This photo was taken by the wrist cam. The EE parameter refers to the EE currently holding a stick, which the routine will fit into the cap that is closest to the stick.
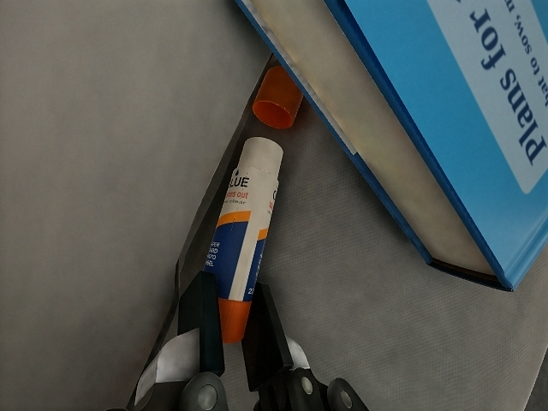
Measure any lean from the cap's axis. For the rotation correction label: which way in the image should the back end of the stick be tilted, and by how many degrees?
Left, 6°
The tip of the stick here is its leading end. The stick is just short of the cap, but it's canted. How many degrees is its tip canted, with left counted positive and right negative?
+6°
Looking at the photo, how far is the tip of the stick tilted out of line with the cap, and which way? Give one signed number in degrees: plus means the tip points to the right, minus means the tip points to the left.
-6°
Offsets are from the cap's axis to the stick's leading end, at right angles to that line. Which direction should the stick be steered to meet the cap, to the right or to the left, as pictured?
It should be steered to the left.
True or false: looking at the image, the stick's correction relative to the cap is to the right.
False
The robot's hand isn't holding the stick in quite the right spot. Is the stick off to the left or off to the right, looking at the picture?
It's off to the right.
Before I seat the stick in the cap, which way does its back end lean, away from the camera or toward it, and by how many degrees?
Toward the camera, by 9 degrees.
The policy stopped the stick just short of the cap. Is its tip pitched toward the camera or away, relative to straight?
Its tip is pitched away from the camera.
